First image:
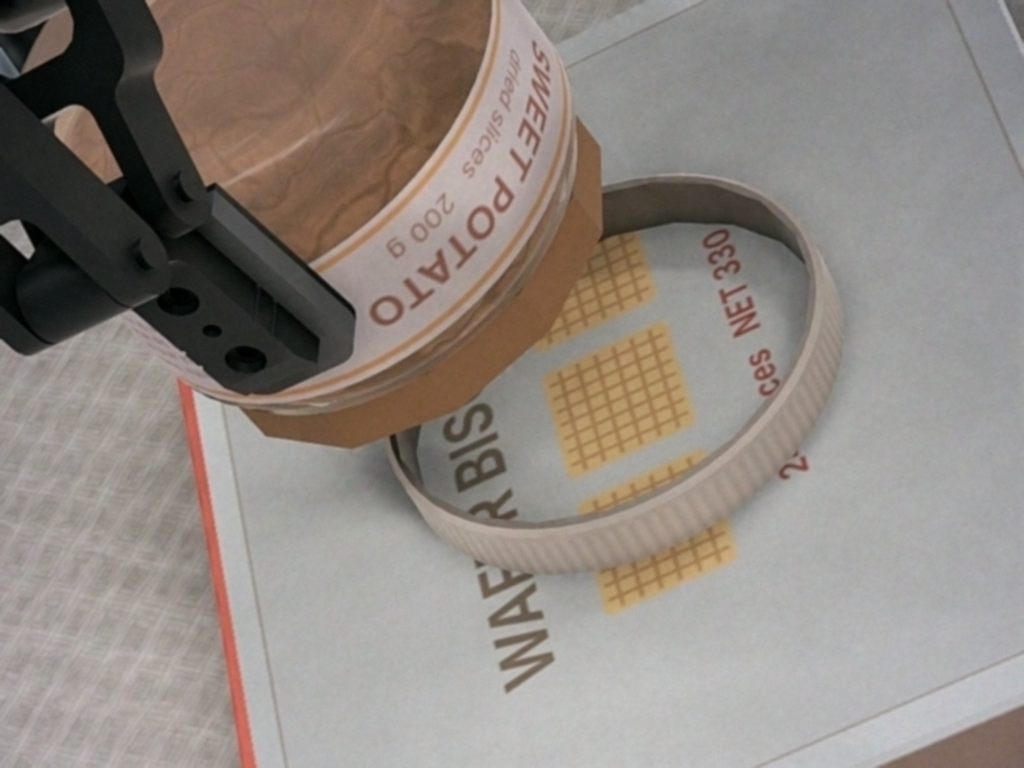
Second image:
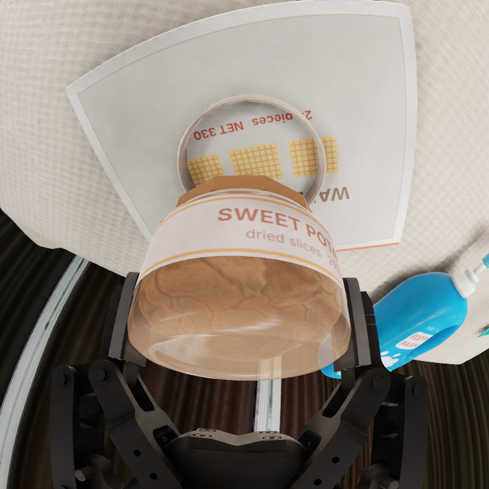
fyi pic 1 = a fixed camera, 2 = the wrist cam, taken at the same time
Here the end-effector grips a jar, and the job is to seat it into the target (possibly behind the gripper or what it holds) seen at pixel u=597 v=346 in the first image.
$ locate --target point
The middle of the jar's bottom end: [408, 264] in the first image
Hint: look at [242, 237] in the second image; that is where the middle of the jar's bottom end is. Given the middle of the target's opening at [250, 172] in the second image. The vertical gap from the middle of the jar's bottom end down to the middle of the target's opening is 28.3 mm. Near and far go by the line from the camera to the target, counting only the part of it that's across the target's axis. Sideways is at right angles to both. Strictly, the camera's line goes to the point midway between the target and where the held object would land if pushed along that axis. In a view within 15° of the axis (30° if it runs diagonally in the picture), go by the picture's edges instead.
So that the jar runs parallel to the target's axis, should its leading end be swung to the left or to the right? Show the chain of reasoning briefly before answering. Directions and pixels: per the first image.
Leading end at [408, 264]
50 mm back along its center line: [250, 76]
If it were straight, that would be at [279, 53]
The difference has a component of 36.2 px to the left
At about 6.26 px/mm, that's 36.2 / 6.26 = 5.8 mm
Its rear end leans asin(5.8 / 50) = 7° that way, so its leading end points to the right
Answer: left
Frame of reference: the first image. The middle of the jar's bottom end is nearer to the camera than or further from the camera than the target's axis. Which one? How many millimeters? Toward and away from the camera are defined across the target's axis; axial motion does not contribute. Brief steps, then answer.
The first image: leading end at [408, 264], target at [597, 346]
The second image: leading end at [242, 237], target at [250, 172]
Let g be the gap along the axis, d the offset away from the first image's camera, and s the offset to the right in the first image
s ≈ -20.4 mm
In the first image it looks 27.9 mm out along the axis: 0.76 g + 0.65 d + 0.01 s = 27.9
In the second image it looks 1.9 mm across the axis (right is positive): -0.85 d - 0.53 s = 1.9
Solving: g = 28.0 mm, d = 10.5 mm
Answer: 10.5 mm further
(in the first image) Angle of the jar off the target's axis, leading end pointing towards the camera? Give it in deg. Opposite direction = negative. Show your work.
If it were straight, the jar would be seen about 52° from end-on
It's seen about 51° from end-on
Its rear end leans 52 - 51 = 1° nearer to the camera, so its leading end points further from the camera
Answer: -1
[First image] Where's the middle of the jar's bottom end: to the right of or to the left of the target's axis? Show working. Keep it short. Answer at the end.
Leading end at [408, 264], target at [597, 346]
Gap along the axis ≈ 28.3 mm
Pushed straight in, it lands at [475, 373]
Its miss has a component of 118.2 px to the left
Scale that way ≈ 5.8 px/mm
Offset = 118.2 / 5.8 = 20.4 mm
Answer: left
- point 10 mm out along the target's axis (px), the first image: [574, 307]
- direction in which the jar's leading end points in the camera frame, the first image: [0.49, 0.58, 0.66]
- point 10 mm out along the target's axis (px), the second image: [248, 180]
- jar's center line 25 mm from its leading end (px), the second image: [241, 279]
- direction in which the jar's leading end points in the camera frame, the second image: [0.03, -0.75, 0.66]
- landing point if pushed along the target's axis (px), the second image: [247, 206]
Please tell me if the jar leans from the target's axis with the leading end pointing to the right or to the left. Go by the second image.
left
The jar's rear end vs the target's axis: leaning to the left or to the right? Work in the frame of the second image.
right
